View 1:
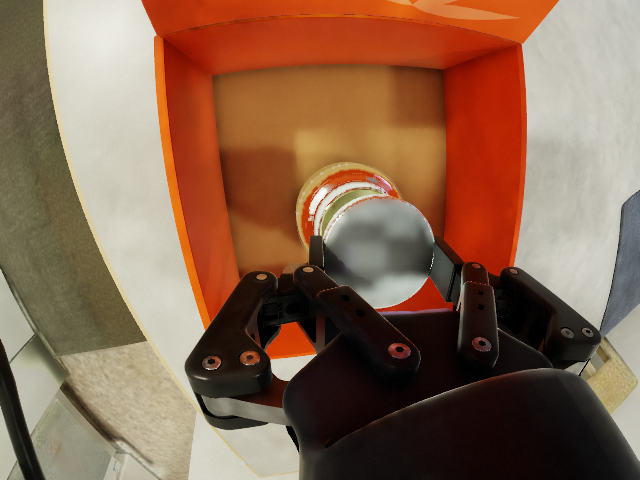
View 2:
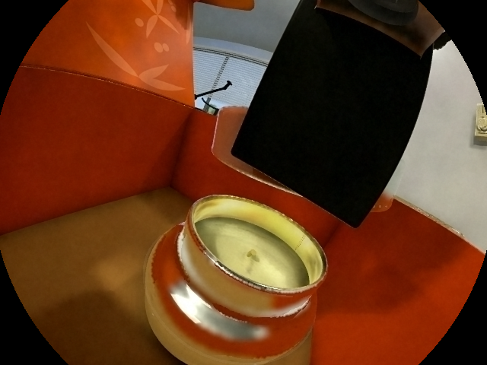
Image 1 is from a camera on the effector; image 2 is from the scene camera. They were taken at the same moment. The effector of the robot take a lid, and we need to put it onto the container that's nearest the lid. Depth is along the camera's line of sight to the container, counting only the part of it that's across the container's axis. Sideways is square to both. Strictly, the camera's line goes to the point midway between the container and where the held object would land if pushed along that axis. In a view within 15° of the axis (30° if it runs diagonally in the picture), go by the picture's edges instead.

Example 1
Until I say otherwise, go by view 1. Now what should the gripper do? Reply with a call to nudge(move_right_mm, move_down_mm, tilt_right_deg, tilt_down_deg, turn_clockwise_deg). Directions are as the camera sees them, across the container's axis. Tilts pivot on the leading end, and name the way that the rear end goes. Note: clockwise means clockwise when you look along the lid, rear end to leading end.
nudge(-1.2, -2.5, 8, 8, 0)
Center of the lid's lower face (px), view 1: (376, 249)
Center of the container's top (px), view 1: (362, 230)
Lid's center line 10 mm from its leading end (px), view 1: (380, 253)
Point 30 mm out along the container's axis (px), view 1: (376, 246)
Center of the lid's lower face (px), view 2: (304, 167)
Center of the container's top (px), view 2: (264, 231)
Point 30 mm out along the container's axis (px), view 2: (299, 158)
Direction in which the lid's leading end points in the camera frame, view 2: [-0.20, 0.92, 0.34]
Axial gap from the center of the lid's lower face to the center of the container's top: 28 mm
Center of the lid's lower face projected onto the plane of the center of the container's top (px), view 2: (270, 233)
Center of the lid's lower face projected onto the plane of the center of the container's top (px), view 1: (363, 234)
